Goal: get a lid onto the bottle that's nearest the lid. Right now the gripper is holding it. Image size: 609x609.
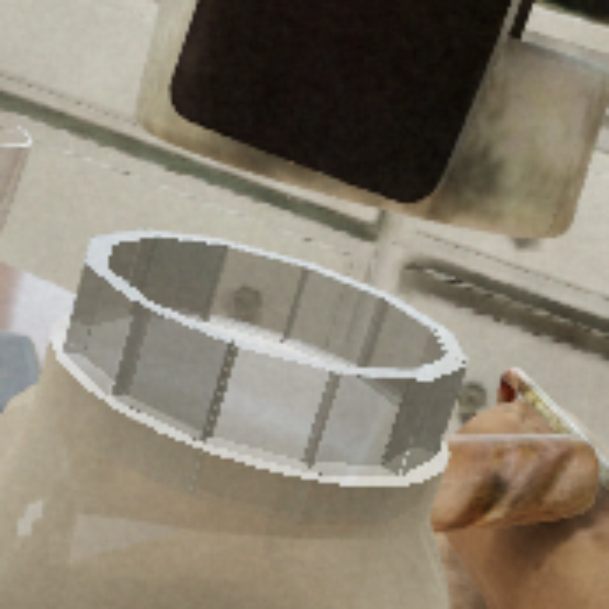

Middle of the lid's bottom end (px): (345, 178)
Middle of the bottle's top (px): (276, 298)
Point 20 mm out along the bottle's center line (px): (341, 81)
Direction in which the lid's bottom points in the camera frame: [-0.24, 0.95, 0.19]

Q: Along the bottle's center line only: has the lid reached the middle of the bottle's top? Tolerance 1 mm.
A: No
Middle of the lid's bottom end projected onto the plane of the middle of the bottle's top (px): (310, 291)

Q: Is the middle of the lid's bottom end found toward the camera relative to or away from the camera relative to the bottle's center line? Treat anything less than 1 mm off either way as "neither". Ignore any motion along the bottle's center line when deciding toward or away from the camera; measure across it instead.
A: Away

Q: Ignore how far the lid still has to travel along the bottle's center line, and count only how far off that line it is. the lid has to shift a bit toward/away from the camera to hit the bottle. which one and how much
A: toward, 6.1 mm

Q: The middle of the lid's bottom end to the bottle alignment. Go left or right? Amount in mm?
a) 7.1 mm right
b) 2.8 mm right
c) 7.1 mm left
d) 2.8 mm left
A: d

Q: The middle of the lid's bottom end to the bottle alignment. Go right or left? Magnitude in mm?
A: 2.8 mm left

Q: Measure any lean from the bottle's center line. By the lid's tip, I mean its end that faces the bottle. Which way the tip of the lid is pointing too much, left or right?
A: It points too much to the right.

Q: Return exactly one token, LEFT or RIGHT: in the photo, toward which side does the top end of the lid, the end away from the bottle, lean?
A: LEFT

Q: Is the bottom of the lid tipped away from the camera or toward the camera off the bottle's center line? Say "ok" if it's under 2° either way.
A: Toward

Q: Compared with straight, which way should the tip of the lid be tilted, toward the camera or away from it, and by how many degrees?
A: Away from the camera, 5°
